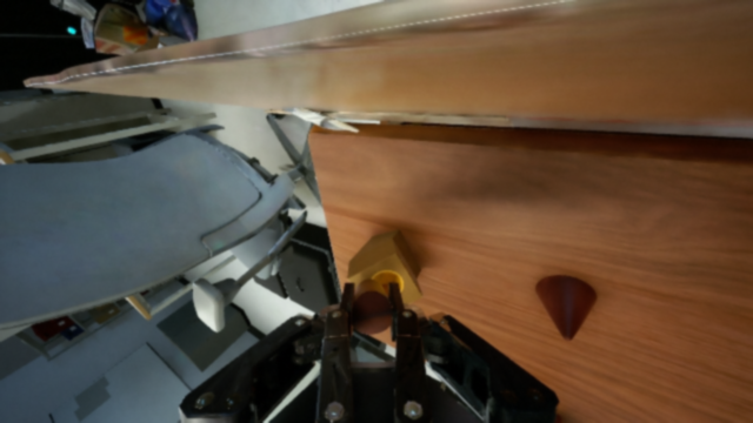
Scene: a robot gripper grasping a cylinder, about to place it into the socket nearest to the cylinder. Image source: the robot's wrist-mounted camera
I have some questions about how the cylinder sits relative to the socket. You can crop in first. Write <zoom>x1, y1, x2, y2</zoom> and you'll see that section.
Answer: <zoom>240, 223, 440, 423</zoom>
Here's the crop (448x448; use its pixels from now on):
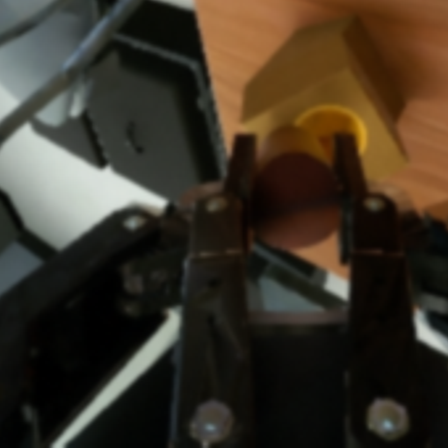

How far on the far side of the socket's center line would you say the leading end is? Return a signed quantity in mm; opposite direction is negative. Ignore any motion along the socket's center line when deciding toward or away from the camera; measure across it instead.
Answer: 2.5

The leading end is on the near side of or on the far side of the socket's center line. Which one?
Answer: Far side

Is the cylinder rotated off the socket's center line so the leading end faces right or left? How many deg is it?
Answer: 2.6 degrees left

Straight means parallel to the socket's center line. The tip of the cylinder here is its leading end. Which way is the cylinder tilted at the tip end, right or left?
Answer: Left

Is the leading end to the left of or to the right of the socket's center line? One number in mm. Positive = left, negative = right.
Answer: 16.0

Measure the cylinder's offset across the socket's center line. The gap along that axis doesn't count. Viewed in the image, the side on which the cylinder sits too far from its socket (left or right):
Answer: Left

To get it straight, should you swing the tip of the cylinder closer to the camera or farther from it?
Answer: closer

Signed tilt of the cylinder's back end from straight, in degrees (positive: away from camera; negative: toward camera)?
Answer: -27.1°

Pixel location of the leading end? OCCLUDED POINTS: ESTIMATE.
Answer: (290, 159)

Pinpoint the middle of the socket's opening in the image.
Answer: (327, 139)

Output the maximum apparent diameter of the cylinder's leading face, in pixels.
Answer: 69

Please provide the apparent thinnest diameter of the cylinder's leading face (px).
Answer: 66

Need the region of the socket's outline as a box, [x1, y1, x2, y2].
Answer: [293, 109, 362, 168]

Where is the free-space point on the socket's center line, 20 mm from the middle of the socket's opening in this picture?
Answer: (332, 171)

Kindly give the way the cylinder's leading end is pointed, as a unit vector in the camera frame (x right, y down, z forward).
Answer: [-0.05, 0.15, 0.99]

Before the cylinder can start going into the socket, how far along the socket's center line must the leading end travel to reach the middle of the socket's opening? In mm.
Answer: 7.0 mm

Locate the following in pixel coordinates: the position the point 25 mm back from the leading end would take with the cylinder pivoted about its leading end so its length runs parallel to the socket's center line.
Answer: (292, 203)

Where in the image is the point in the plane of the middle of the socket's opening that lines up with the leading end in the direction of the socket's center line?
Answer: (290, 148)
